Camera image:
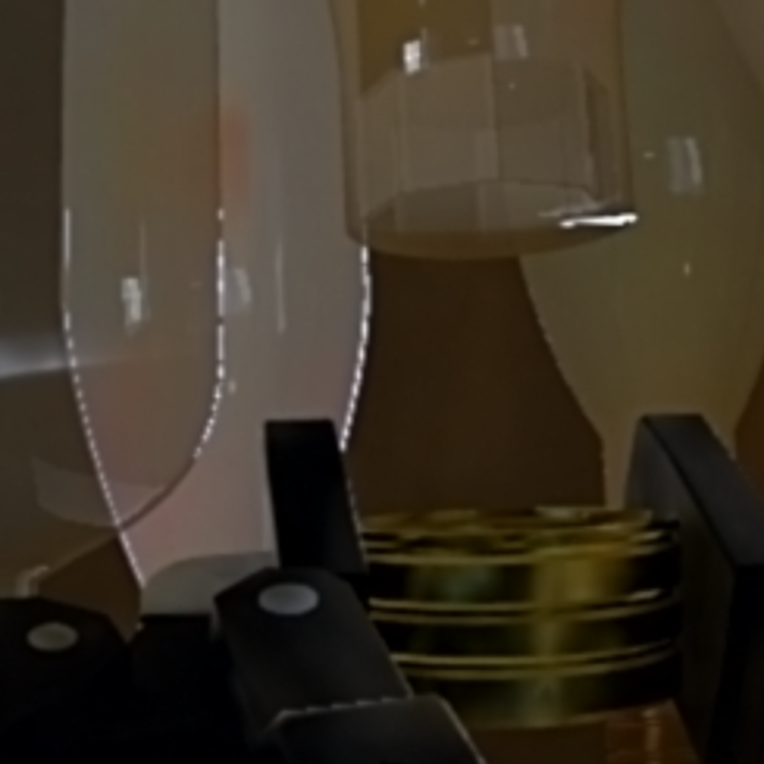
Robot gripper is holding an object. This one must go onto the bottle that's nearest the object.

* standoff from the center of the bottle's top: 3.36 cm
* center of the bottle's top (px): (490, 224)
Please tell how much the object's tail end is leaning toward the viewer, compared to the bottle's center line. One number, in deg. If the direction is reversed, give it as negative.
-8
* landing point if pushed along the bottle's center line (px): (489, 187)
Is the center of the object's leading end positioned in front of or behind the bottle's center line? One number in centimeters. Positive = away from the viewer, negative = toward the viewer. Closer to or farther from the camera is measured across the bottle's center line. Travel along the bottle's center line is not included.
-1.48
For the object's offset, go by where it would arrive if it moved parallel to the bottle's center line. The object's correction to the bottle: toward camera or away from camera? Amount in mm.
Away from camera, 14.8 mm.
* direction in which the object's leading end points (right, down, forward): [-0.02, -0.99, 0.11]
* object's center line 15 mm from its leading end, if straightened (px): (511, 672)
